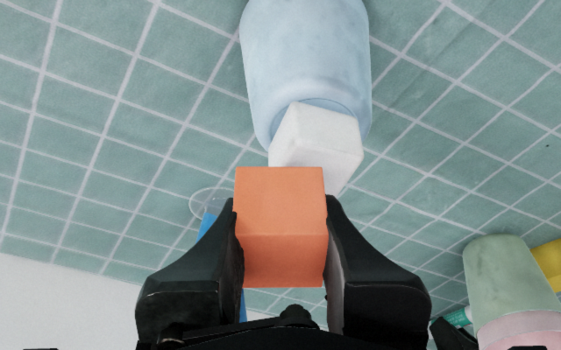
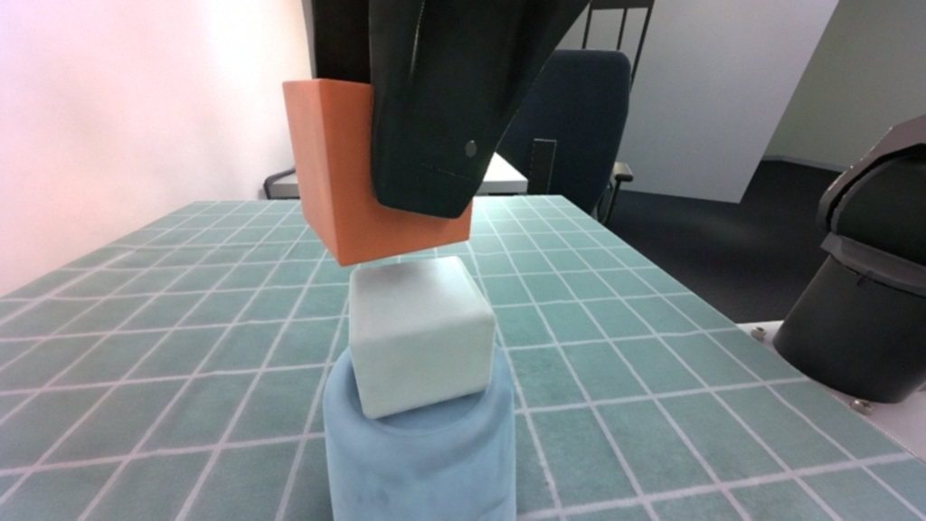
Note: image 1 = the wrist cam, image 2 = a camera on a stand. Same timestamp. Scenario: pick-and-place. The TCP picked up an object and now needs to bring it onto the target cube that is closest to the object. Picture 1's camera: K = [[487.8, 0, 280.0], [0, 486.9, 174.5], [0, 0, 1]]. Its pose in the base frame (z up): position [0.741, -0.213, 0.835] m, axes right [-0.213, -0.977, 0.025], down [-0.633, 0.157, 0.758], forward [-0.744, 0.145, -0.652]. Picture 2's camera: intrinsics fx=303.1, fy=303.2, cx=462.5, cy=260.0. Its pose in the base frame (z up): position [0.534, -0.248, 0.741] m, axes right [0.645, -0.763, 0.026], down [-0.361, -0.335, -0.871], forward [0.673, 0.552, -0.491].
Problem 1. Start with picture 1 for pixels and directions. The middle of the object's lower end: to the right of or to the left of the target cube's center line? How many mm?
left, 17 mm
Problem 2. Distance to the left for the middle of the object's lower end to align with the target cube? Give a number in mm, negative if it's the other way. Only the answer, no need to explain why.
-17
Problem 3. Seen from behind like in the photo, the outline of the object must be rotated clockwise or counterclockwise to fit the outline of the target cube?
clockwise
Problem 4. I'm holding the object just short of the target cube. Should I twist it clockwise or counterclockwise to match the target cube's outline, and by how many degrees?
Clockwise, 19 degrees.
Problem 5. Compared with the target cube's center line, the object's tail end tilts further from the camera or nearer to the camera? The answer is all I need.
nearer
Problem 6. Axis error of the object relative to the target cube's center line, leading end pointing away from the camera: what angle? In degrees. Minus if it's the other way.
4
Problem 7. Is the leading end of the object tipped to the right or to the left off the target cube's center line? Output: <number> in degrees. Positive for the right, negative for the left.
0
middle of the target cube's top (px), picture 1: (315, 175)
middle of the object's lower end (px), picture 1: (278, 195)
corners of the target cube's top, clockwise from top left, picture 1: (295, 141), (365, 158), (333, 203), (268, 190)
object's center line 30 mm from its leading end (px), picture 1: (279, 252)
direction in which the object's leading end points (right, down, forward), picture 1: [-0.01, -0.71, 0.71]
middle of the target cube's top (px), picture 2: (416, 288)
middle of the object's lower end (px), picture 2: (384, 229)
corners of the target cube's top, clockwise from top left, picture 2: (350, 266), (458, 252), (498, 315), (349, 343)
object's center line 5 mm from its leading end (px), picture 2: (383, 212)
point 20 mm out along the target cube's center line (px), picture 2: (412, 217)
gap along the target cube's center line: 11 mm
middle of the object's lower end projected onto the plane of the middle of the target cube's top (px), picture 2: (388, 262)
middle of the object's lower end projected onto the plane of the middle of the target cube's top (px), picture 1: (278, 176)
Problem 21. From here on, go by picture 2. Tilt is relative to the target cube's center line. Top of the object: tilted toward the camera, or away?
Away
